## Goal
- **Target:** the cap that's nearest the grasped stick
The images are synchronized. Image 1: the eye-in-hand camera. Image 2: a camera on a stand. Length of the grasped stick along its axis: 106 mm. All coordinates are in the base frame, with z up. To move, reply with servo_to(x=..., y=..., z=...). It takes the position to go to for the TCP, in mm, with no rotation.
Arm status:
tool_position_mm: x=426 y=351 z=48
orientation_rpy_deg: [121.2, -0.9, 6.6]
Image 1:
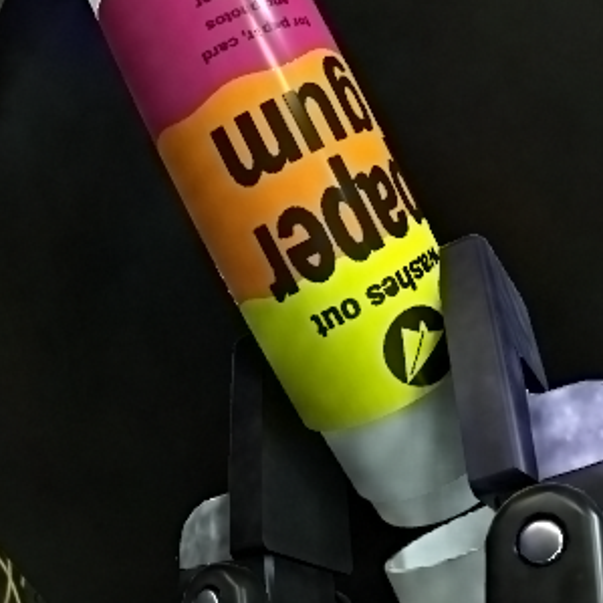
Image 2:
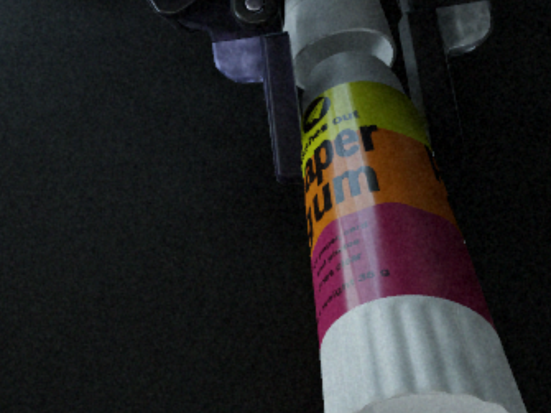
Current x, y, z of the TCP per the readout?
x=426 y=351 z=48
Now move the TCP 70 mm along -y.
servo_to(x=426, y=281, z=48)
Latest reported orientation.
[121.2, -0.9, 6.6]
